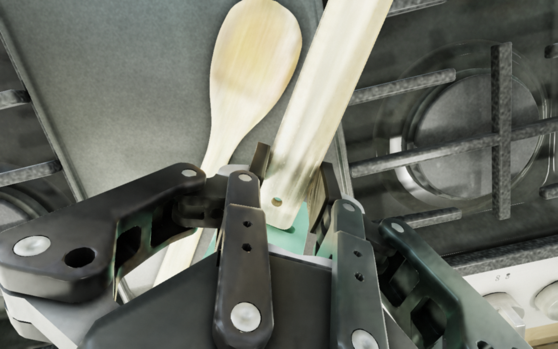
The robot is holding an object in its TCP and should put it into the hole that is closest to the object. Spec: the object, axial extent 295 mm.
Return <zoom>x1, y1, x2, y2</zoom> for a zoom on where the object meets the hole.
<zoom>180, 100, 390, 310</zoom>
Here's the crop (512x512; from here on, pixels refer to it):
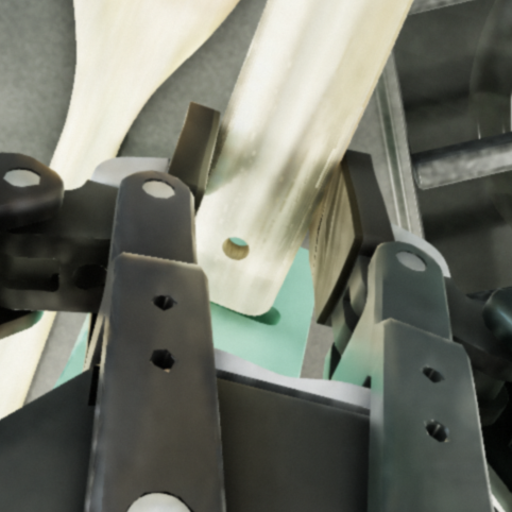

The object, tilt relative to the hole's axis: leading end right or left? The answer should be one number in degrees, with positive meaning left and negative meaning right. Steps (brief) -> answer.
Leading end at (216, 295)
50 mm back along its center line: (283, 131)
If it were straight, that would be at (285, 134)
The difference has a component of 3.1 px left
At about 4.86 px/mm, that's 3.1 / 4.86 = 0.6 mm
Its tail end leans asin(0.6 / 50) = 1° that way, so its leading end points right
Answer: -1

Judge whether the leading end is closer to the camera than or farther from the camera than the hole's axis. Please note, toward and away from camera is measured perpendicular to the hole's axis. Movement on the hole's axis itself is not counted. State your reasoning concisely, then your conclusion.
Leading end at (216, 295), hole at (229, 299)
Gap along the axis ≈ 2.7 mm
Pushed straight in, it lands at (213, 302)
Its miss has a component of 9.6 px closer to the camera
Scale that way ≈ 2.85 px/mm
Offset = 9.6 / 2.85 = 3.4 mm
Answer: Closer

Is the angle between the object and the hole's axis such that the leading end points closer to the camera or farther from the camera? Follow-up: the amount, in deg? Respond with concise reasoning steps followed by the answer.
If it were straight, the object would be seen about 45° from end-on
It's seen about 46° from end-on
Its tail end leans 46 - 45 = 1° farther from the camera, so its leading end points closer to the camera
Answer: Closer, 1°
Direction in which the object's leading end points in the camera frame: [-0.30, 0.77, 0.56]
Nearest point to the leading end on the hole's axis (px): (232, 292)
